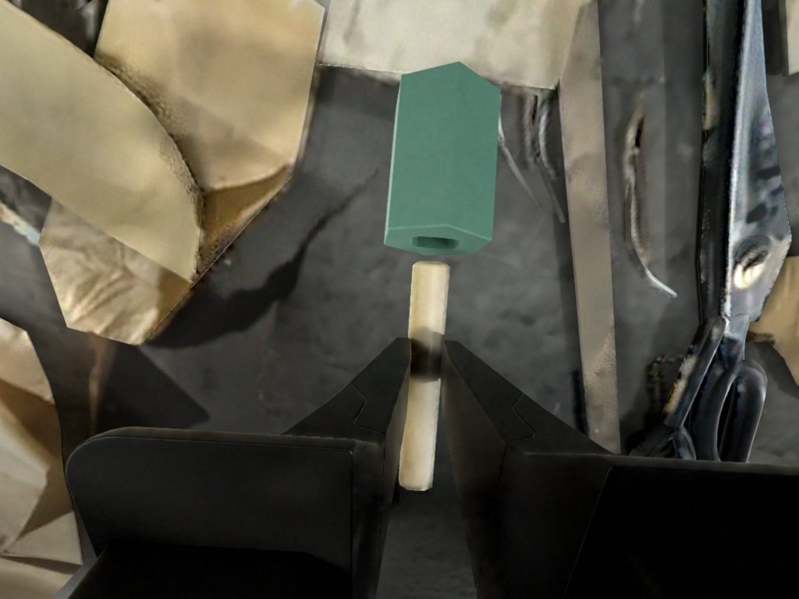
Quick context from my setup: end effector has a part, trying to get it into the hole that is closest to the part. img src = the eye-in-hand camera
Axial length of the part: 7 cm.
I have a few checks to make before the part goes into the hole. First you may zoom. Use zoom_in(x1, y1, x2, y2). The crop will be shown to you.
zoom_in(340, 200, 540, 400)
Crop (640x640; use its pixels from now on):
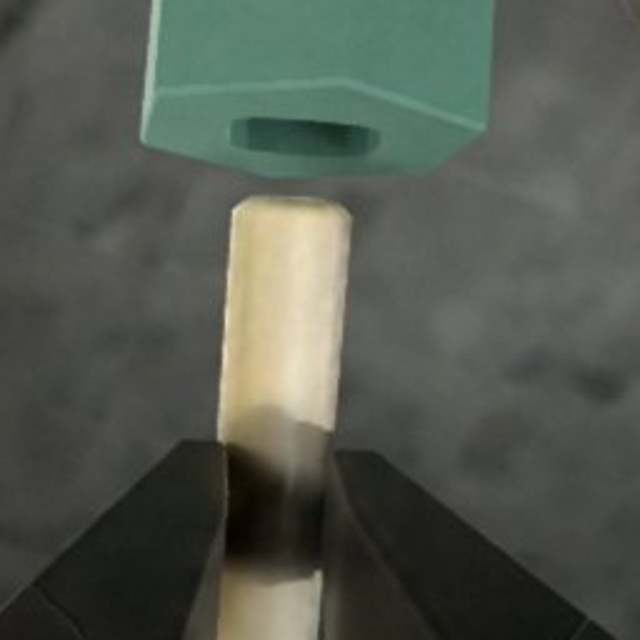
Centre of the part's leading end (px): (293, 198)
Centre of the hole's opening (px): (302, 138)
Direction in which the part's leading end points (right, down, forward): [0.06, -0.99, -0.16]
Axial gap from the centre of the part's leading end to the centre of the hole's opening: 4 mm
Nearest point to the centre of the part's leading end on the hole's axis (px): (299, 182)
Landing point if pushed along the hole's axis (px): (296, 157)
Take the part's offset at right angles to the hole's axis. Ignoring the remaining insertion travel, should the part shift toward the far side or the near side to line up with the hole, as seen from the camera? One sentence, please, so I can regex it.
It should shift toward the near side.
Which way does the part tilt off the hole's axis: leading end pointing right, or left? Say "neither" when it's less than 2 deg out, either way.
neither
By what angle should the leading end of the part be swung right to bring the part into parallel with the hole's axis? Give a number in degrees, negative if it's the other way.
0
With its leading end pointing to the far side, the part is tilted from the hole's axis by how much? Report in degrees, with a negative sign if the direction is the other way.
-16
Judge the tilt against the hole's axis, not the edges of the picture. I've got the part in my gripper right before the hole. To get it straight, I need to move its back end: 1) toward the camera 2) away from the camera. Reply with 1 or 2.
1
